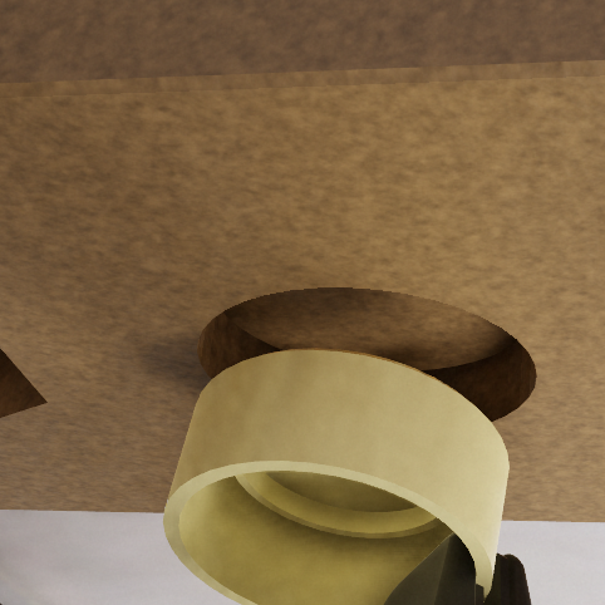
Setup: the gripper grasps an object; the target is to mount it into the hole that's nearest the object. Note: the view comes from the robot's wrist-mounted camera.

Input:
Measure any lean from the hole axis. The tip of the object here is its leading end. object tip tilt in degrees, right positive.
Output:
6
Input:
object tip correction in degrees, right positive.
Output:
-6
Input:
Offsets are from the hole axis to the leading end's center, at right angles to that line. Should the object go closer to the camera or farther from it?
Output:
Closer
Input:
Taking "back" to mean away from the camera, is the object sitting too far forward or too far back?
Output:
too far back
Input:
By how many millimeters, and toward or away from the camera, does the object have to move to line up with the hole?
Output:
3 mm toward the camera.
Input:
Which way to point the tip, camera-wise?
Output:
Toward the camera.
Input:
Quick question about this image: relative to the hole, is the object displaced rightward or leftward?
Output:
It's displaced leftward.
